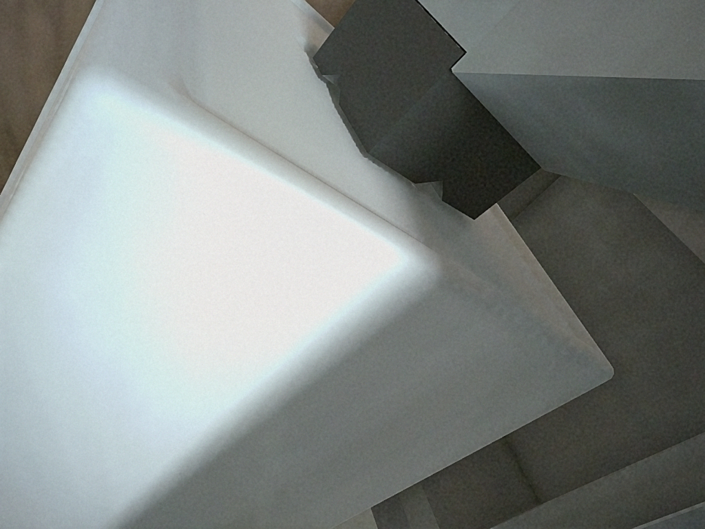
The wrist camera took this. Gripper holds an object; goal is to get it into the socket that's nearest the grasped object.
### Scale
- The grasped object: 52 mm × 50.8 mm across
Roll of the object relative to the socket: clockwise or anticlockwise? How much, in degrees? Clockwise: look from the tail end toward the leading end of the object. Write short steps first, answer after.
Across its leading end, its midline runs from (292, 393) to (511, 222)
Matched to the socket, that would run from (292, 392) to (512, 223)
So it's rolled about 0°
Final answer: 0 deg

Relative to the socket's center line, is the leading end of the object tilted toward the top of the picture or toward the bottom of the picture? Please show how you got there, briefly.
Leading end at (386, 320)
50 mm back along its center line: (60, 189)
If it were straight, that would be at (27, 300)
The difference has a component of 112.3 px toward the top of the picture
At about 9.98 px/mm, that's 112.3 / 9.98 = 11.3 mm
Its tail end leans asin(11.3 / 50) = 13° that way, so its leading end points toward the bottom of the picture
Final answer: down

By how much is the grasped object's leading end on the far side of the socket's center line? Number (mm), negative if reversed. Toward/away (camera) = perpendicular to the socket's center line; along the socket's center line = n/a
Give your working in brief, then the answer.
Leading end at (386, 320), socket at (483, 315)
Gap along the axis ≈ 11.4 mm
Pushed straight in, it lands at (429, 322)
Its miss has a component of 53.6 px further from the camera
Scale that way ≈ 4.63 px/mm
Offset = 53.6 / 4.63 = 11.6 mm
Final answer: 11.6

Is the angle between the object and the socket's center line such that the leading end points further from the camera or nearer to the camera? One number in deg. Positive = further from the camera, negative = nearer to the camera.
2
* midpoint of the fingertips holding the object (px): (228, 226)
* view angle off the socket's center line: 33 deg
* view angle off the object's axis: 45 deg
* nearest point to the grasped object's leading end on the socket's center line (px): (440, 312)
